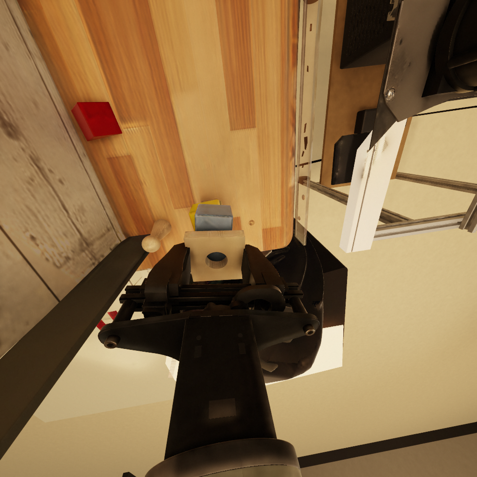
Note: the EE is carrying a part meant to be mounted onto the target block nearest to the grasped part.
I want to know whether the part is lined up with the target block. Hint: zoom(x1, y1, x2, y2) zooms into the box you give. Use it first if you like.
zoom(170, 180, 280, 290)
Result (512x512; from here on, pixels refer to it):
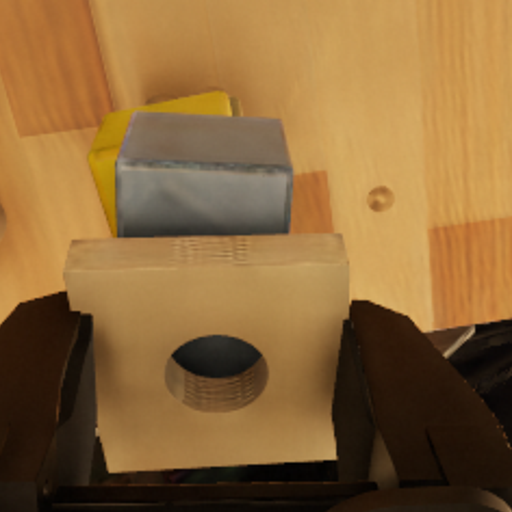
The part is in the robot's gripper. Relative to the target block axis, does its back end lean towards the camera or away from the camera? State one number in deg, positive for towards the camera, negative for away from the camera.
-7
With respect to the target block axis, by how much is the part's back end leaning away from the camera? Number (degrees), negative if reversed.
7
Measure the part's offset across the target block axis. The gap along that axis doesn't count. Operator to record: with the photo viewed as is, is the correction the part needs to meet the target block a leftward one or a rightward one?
Leftward
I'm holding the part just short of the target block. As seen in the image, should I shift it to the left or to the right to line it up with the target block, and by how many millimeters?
To the left, 3.1 mm
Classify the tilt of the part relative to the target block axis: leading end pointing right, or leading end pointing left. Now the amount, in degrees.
0°
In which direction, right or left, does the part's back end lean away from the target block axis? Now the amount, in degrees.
0°
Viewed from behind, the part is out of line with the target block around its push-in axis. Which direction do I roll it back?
Clockwise
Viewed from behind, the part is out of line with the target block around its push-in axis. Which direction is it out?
Counterclockwise
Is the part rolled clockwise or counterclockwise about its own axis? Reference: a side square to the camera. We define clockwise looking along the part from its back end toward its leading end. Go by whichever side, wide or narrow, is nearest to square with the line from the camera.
Counterclockwise
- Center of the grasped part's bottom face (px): (219, 339)
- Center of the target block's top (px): (201, 323)
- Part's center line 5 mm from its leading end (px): (219, 358)
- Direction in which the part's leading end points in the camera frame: [-0.10, -0.56, 0.82]
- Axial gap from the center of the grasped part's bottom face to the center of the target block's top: 5.4 mm
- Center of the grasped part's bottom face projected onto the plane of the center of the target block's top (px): (219, 323)
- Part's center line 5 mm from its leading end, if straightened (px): (219, 355)
